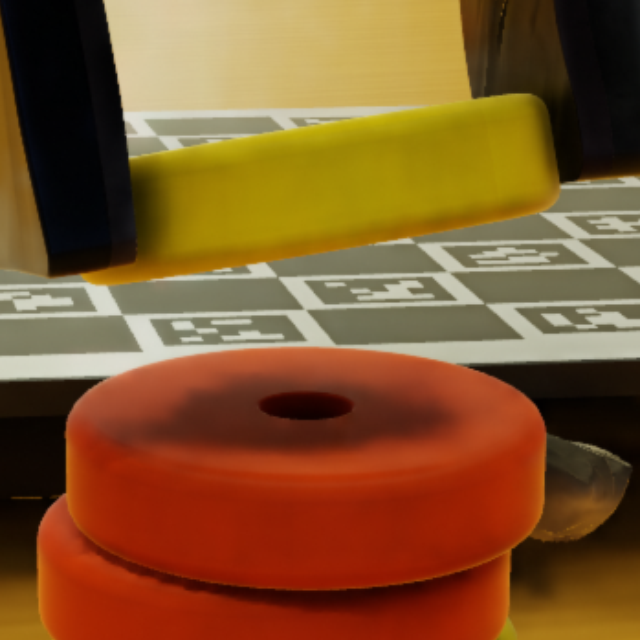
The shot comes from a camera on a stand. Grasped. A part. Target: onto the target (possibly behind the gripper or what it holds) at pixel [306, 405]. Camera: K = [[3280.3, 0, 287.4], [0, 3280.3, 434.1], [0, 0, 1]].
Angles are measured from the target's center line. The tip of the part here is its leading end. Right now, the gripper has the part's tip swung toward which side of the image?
Right
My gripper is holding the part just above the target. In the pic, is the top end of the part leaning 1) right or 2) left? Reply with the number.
2
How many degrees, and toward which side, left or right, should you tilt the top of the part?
10 degrees, right
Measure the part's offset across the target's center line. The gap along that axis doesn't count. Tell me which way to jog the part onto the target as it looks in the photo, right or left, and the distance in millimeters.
Left, 1.1 millimeters
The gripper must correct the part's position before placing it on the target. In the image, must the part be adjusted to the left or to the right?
To the left
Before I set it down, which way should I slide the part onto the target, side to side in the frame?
Left
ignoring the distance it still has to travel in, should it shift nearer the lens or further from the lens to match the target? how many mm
further from the lens, 1.1 mm
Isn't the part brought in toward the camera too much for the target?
Yes
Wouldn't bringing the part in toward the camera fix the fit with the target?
No
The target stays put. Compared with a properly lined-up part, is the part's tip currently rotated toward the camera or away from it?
The tip is rotated 13° toward the camera.
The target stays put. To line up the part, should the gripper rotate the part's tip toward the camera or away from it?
Rotate the tip 13° away from the camera.
